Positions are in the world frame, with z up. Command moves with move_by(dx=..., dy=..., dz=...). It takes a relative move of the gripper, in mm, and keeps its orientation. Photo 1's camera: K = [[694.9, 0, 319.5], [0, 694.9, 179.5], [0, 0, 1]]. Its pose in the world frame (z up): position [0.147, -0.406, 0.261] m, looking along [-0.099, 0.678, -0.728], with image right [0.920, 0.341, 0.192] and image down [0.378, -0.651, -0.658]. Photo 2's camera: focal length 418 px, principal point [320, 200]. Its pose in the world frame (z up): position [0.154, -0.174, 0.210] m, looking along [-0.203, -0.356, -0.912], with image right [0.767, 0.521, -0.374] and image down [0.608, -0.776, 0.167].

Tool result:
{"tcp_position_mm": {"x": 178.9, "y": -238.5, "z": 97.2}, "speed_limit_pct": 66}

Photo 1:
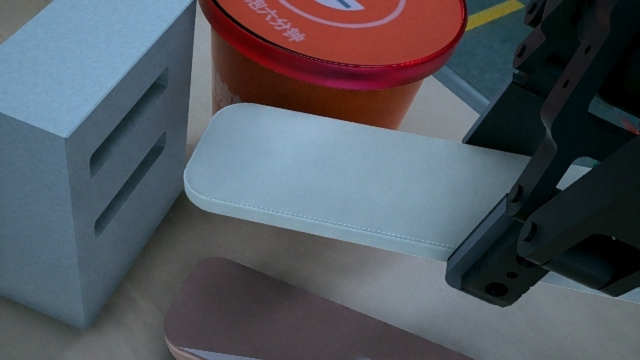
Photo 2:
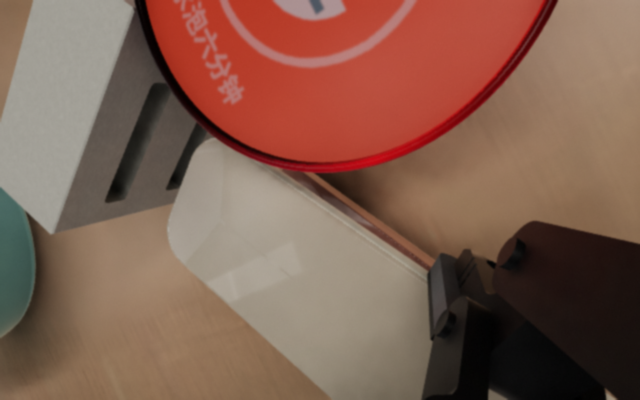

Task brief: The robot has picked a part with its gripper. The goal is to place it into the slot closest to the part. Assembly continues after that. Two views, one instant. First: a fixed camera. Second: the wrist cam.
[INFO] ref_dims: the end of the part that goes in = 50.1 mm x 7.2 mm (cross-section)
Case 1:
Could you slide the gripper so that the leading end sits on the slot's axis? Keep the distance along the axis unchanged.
move_by(dx=0.0, dy=0.5, dz=0.3)
